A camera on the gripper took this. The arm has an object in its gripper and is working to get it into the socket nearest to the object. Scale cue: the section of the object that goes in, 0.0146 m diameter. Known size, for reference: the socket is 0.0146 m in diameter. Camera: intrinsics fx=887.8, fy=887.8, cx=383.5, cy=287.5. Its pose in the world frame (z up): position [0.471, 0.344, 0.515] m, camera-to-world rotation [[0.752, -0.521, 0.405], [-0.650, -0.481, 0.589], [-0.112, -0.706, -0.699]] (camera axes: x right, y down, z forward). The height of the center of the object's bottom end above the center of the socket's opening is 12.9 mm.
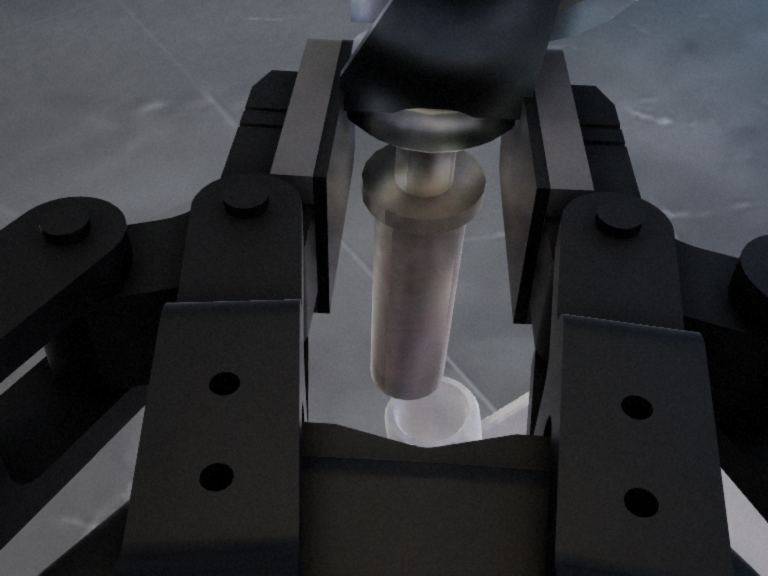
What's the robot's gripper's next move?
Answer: Tilt the object's top 8.8° left and 5.4° farther from the camera, pivoting on its leading end. Move the object 4.1 mm right and 0.8 mm farther from the camera. Then push it straight in.

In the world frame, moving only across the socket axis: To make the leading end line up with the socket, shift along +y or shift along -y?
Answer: -y

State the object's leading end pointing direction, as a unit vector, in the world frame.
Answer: [-0.07, 0.17, -0.98]

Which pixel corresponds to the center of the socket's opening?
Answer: (431, 410)

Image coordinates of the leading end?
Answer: (406, 376)

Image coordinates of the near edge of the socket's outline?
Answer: (435, 439)

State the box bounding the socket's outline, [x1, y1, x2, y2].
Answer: [395, 381, 467, 439]

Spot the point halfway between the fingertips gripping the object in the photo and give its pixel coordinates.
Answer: (429, 123)

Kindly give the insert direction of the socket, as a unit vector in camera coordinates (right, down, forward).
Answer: [0.11, 0.71, 0.70]

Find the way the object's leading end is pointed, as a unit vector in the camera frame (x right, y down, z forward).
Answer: [-0.05, 0.65, 0.76]

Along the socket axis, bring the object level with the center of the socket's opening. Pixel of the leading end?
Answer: (412, 415)

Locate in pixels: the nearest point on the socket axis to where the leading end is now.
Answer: (426, 370)
